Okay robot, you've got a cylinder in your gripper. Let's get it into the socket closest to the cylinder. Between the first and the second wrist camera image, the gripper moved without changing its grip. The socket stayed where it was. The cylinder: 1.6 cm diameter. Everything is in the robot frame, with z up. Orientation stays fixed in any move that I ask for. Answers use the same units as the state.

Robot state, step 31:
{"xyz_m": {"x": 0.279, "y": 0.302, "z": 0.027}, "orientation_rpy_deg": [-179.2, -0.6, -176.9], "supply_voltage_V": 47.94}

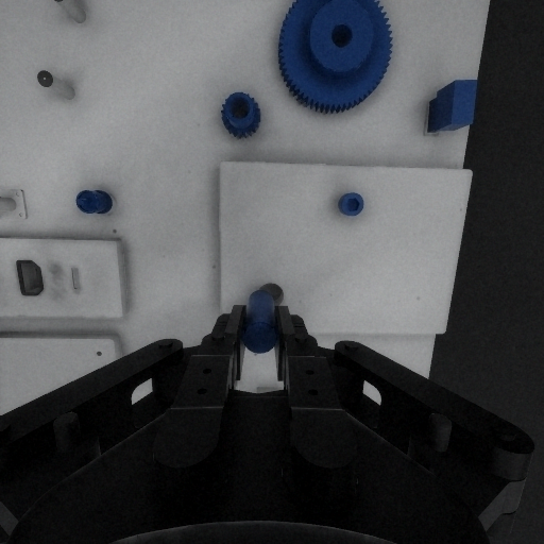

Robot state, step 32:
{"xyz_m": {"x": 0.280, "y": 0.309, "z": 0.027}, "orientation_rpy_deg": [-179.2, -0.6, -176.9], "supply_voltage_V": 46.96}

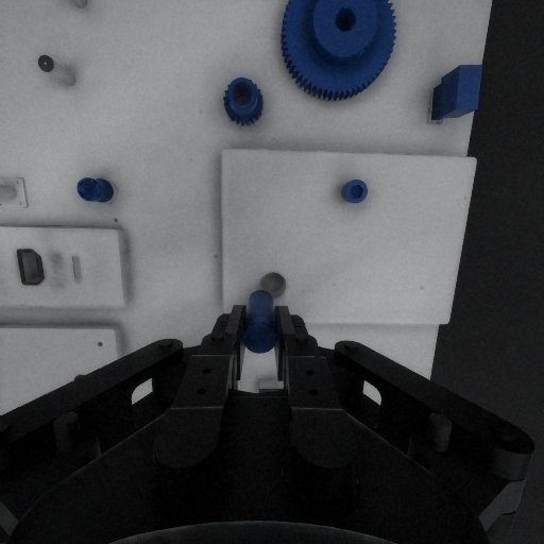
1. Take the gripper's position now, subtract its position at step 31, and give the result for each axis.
{"x": 0.001, "y": 0.007, "z": 0.000}
